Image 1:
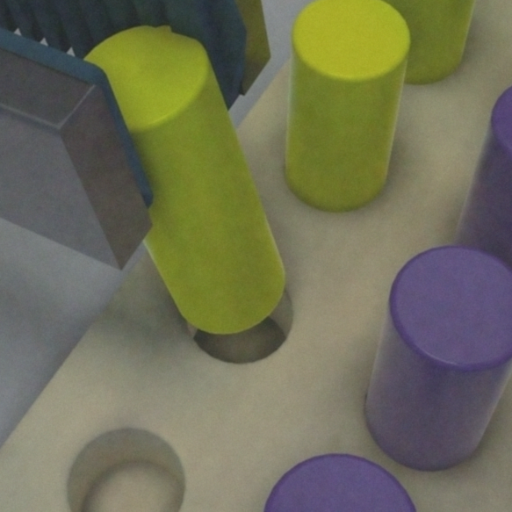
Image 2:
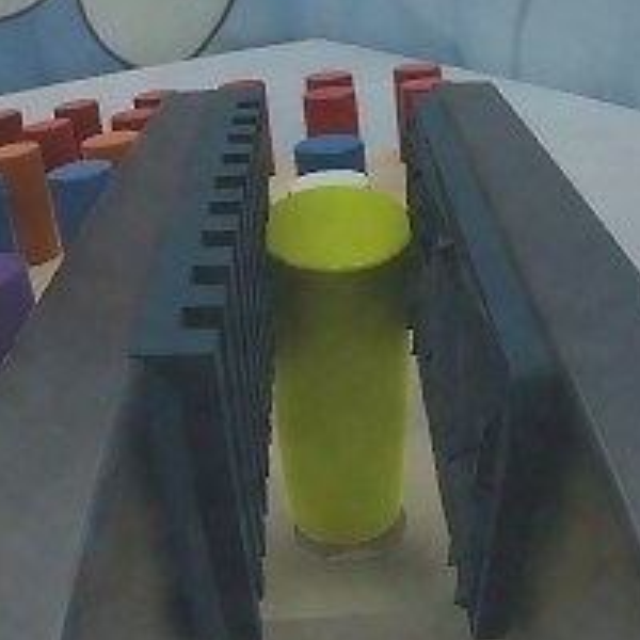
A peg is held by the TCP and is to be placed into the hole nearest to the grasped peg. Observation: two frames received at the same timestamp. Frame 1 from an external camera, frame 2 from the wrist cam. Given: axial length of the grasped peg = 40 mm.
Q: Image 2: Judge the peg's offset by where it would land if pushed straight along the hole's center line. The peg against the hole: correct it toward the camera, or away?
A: away
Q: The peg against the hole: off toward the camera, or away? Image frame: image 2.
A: toward the camera
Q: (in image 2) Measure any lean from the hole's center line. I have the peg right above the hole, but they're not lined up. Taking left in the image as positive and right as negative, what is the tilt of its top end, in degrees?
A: -3°
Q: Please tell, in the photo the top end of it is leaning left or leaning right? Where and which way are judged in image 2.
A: right
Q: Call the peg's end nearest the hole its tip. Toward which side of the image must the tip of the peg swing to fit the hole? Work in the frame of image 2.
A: Right
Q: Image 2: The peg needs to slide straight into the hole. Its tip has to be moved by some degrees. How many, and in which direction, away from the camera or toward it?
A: 12 degrees, toward the camera.
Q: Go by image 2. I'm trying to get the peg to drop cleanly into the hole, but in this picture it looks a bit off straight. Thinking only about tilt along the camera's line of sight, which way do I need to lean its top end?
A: Away from the camera
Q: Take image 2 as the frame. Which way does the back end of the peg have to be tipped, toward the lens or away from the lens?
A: Away from the lens
